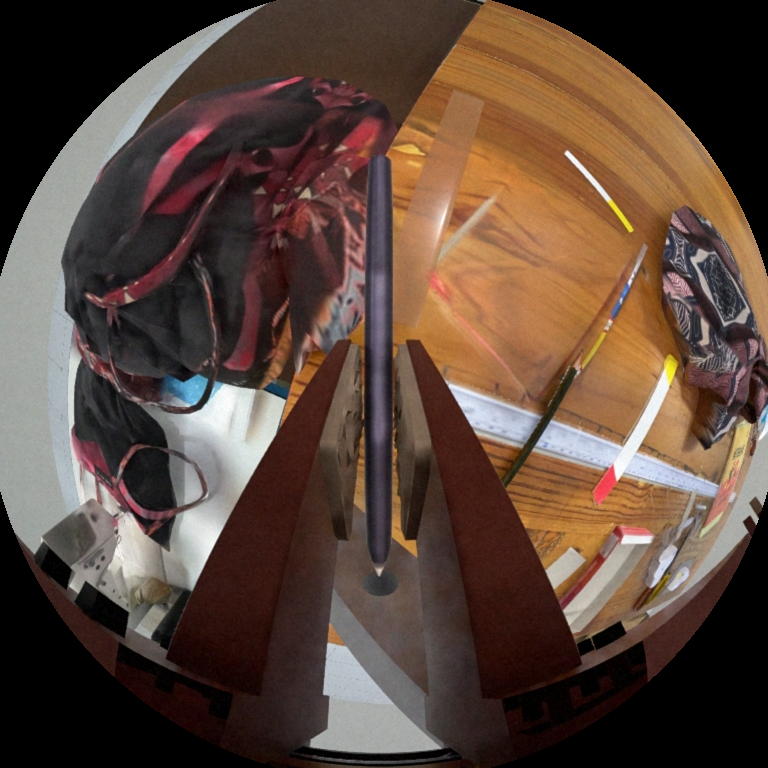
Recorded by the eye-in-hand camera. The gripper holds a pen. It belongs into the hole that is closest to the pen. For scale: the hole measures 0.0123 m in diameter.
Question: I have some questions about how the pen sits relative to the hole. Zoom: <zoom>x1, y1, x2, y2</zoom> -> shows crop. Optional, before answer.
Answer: <zoom>310, 510, 440, 640</zoom>
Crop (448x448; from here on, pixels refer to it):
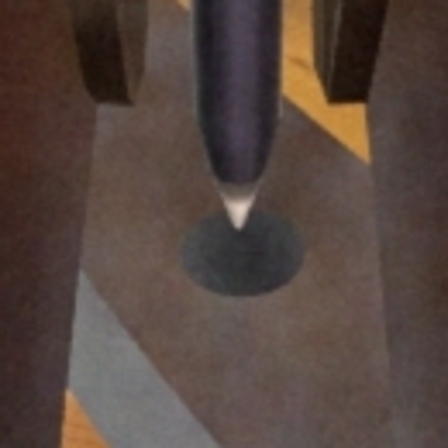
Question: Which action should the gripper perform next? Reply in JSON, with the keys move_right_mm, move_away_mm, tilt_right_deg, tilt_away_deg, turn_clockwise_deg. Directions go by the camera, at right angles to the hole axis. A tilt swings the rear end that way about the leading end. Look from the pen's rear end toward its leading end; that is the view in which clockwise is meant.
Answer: {"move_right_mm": 0.3, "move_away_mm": -2.8, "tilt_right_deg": -1, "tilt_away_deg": -1, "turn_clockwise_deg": 0}
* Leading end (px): [238, 225]
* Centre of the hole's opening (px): [242, 251]
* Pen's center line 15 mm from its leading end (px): [237, 120]
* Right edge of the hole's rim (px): [306, 248]
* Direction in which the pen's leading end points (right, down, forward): [0.00, 0.99, 0.13]
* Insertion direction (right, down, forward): [0.01, 0.99, 0.15]
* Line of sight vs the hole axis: 40°
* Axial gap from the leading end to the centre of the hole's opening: 1 mm
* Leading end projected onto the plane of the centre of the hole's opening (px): [238, 231]
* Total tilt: 1°
